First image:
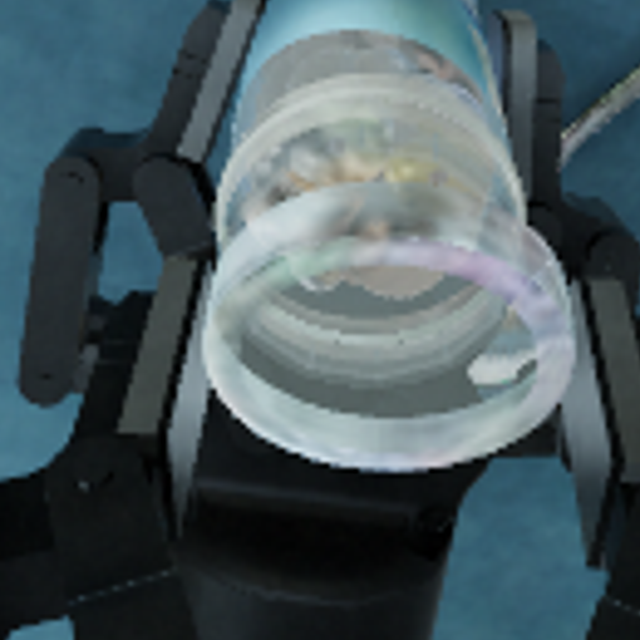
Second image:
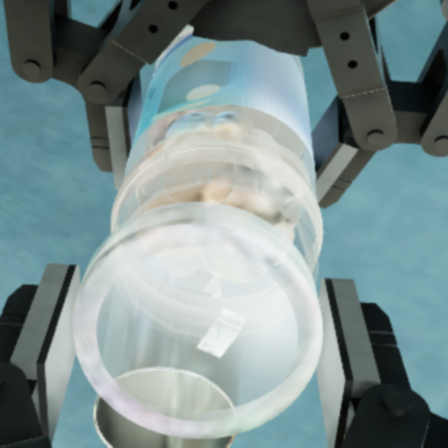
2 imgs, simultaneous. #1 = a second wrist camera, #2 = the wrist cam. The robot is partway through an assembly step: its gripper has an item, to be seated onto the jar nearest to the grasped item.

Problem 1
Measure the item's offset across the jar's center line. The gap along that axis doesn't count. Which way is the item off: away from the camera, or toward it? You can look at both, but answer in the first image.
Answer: toward
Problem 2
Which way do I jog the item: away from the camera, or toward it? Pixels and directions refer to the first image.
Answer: away
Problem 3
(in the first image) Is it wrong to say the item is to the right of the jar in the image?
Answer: No
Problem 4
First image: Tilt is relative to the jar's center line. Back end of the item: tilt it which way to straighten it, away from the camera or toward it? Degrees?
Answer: Toward the camera, 10°
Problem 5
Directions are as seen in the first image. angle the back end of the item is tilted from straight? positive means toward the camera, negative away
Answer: -10°
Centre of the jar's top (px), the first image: [374, 270]
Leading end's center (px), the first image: [388, 311]
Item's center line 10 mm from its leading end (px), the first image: [387, 362]
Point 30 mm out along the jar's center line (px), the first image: [374, 394]
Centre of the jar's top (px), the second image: [210, 265]
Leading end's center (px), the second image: [198, 312]
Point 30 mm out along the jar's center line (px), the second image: [204, 350]
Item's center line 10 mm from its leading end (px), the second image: [196, 335]
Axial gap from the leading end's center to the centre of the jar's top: 14.3 mm
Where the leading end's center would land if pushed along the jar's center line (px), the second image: [201, 274]
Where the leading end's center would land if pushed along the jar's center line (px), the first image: [387, 256]
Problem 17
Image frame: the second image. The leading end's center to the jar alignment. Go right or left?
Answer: Right
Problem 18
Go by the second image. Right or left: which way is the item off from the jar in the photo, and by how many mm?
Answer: Left, 2.0 mm
